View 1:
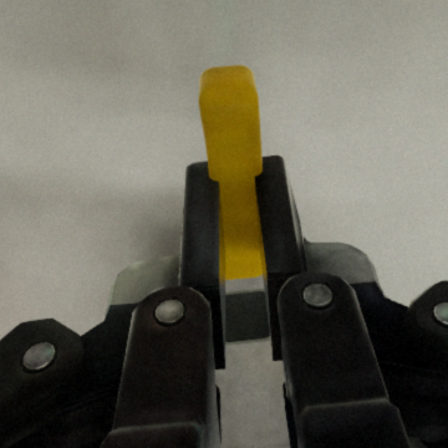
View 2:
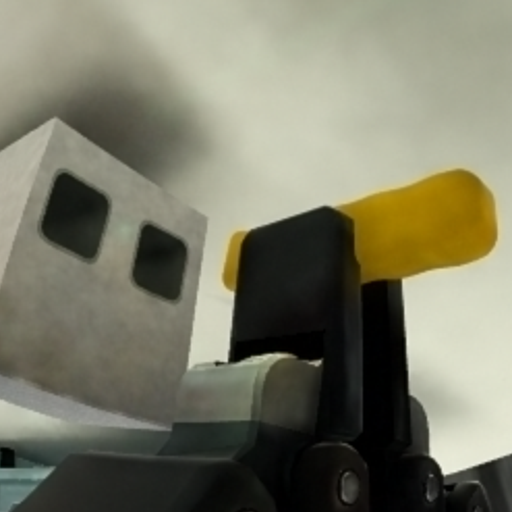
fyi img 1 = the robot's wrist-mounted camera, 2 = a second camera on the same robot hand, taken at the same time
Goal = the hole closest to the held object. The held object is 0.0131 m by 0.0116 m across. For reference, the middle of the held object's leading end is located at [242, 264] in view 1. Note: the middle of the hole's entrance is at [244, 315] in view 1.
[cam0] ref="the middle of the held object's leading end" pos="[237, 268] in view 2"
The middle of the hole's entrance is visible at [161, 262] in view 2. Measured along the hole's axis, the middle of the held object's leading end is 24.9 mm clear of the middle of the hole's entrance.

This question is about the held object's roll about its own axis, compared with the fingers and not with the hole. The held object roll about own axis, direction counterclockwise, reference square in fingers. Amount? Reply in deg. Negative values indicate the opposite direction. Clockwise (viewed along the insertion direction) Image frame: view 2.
-2
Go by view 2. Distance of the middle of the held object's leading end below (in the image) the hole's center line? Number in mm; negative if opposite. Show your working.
Leading end at [237, 268], hole at [161, 262]
Gap along the axis ≈ 24.9 mm
Pushed straight in, it lands at [157, 287]
Its miss has a component of 23.0 px down in the image
Scale that way ≈ 4.35 px/mm
Offset = 23.0 / 4.35 = 5.3 mm
So: 5.3
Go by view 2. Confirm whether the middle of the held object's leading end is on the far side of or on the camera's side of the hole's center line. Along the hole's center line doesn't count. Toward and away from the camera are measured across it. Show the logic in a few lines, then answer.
View 2: leading end at [237, 268], hole at [161, 262]
View 1: leading end at [242, 264], hole at [244, 315]
Let g be the gap along the axis, d the offset away from view 2's camera, and s the offset downward in view 2
s ≈ 5.3 mm
In view 2 it looks 14.4 mm out along the axis: 0.68 g + 0.74 d - 0.02 s = 14.4
In view 1 it looks 0.2 mm across the axis (right is positive): 0.84 d + 0.54 s = 0.2
Solving: g = 24.8 mm, d = -3.2 mm
So: Camera's side
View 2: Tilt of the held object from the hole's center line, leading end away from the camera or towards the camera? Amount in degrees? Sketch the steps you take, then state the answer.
Leading end at [237, 268]
50 mm back along its center line: [475, 212]
If it were straight, that would be at [475, 199]
The difference has a component of 4.0 px towards the camera
At about 1.8 px/mm, that's 4.0 / 1.8 = 2.2 mm
Its back end leans asin(2.2 / 50) = 3° that way, so its leading end points away from the camera
So: 3° away
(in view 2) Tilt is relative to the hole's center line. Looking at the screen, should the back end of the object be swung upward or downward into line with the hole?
upward
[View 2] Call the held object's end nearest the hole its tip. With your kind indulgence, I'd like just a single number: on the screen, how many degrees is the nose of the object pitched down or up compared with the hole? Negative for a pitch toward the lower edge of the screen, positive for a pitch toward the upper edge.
+2°
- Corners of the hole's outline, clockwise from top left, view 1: [217, 295], [269, 290], [275, 338], [218, 343]
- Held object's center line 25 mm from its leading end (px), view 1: [235, 184]
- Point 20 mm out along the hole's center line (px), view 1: [241, 260]
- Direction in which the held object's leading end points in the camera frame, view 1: [0.04, 0.84, 0.54]
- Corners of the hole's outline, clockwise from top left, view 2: [143, 219], [188, 244], [178, 305], [130, 282]
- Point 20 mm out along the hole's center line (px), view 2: [223, 246]
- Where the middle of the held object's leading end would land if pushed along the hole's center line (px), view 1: [246, 334]
